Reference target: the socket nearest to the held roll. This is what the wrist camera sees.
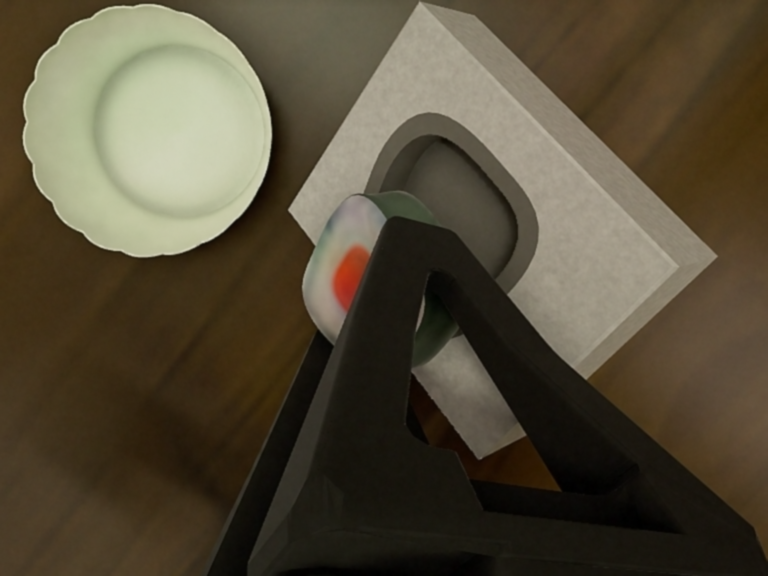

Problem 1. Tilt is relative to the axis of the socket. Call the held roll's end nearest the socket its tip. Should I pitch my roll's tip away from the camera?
Yes.

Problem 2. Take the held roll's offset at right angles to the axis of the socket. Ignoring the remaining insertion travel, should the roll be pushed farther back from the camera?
Yes.

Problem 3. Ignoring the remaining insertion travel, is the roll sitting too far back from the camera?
No.

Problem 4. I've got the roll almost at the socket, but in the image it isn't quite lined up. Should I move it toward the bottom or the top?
top

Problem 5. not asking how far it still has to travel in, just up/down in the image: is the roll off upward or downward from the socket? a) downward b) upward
a

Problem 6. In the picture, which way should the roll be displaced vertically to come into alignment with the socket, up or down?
Up
